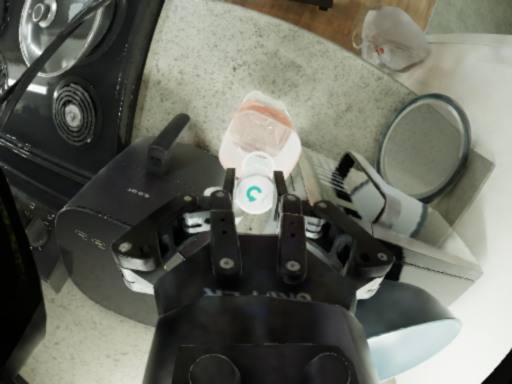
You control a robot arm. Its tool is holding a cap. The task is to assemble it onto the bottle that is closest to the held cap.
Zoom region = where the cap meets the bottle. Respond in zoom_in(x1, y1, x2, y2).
zoom_in(190, 120, 290, 220)
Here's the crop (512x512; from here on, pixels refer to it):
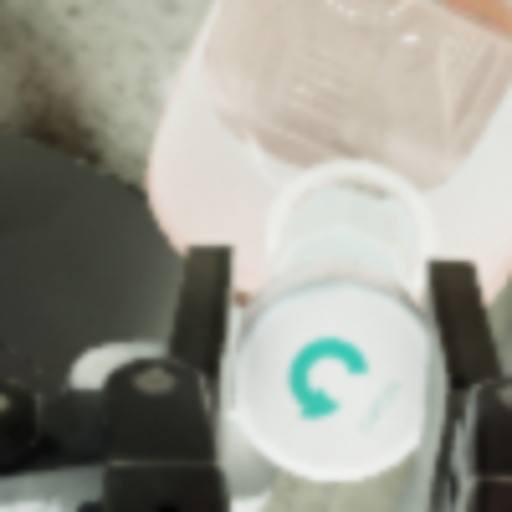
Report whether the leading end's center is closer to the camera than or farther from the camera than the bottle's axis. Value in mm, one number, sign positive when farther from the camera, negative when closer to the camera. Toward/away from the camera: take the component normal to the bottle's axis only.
1
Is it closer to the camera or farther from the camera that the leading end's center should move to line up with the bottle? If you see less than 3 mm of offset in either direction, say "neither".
neither
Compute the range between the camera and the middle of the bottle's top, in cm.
20.7 cm
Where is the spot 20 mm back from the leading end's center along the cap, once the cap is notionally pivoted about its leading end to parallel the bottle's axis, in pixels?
x=326, y=421
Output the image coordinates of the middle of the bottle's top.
x=339, y=290
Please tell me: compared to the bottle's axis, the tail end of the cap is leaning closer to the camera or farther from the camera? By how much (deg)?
closer, 19.4°
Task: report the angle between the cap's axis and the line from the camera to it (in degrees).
11.1°
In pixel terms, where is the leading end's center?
x=332, y=352
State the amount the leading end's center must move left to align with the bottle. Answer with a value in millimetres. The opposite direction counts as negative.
0
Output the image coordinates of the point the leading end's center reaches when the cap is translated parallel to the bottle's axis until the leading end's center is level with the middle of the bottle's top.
x=337, y=294
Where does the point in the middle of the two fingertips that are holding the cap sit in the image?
x=326, y=310
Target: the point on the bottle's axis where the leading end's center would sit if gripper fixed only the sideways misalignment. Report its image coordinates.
x=334, y=348
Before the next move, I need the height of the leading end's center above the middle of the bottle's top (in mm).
20 mm
